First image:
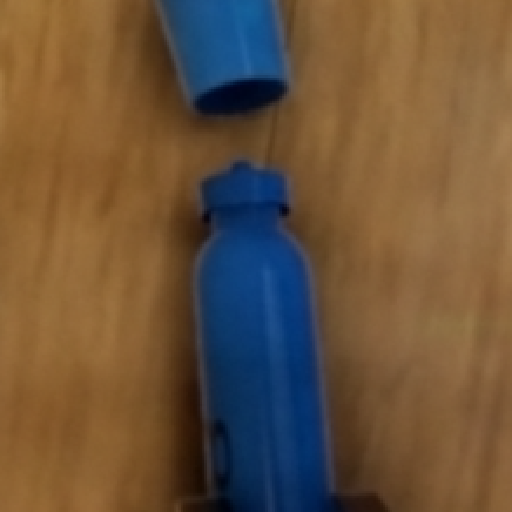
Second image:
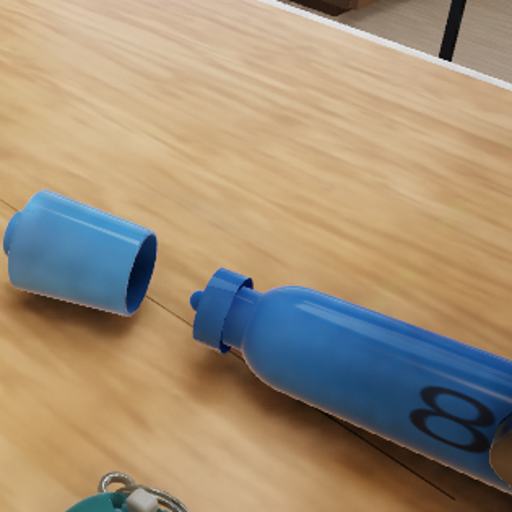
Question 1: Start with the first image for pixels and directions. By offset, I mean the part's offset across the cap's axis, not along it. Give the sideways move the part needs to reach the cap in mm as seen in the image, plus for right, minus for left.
+2.1 mm
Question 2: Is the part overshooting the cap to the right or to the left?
left
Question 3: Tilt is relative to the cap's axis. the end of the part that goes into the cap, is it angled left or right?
right
